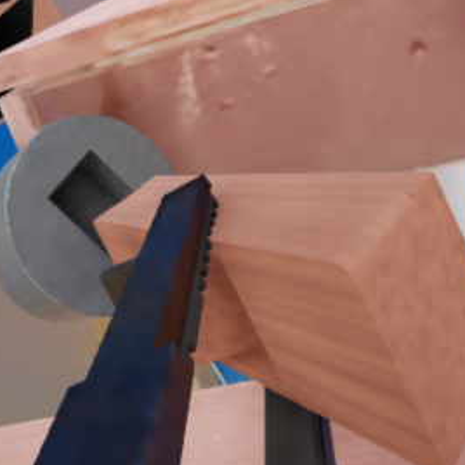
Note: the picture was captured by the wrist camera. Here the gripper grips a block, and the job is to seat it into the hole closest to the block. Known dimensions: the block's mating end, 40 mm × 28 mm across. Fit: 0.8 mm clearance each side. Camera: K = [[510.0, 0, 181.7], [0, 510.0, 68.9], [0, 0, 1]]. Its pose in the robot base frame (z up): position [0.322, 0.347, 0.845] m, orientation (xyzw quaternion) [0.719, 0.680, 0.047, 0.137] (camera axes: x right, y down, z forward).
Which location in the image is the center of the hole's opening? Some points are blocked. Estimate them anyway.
(105, 206)
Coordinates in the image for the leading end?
(151, 246)
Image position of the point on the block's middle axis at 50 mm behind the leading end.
(237, 267)
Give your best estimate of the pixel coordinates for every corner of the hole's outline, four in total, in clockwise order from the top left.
(90, 148), (157, 214), (121, 268), (47, 197)
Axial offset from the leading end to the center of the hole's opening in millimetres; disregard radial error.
36 mm
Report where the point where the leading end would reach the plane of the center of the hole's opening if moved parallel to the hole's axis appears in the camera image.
(103, 265)
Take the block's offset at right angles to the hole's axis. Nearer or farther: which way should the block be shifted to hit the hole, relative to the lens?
Farther
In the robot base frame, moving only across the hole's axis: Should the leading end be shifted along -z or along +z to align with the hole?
-z
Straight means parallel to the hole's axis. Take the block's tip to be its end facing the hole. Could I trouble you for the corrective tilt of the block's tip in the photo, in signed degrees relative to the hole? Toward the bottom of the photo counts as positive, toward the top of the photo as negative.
+14°
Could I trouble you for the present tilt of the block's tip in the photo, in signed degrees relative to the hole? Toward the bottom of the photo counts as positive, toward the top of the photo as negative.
-14°
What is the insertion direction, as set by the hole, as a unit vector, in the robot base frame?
[0.57, -0.67, -0.48]
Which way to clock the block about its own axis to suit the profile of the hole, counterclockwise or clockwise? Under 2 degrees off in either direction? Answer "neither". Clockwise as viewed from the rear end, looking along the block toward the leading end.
counterclockwise
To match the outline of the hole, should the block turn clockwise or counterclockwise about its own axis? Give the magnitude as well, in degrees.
counterclockwise, 15 degrees
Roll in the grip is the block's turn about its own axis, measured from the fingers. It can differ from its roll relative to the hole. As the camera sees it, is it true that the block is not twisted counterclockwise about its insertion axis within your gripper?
Yes
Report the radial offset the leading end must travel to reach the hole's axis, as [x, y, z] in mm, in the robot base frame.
[-16.3, -1.8, -16.6]
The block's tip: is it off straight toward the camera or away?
Away, by 11°.
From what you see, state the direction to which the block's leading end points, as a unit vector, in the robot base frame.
[0.36, -0.62, -0.70]
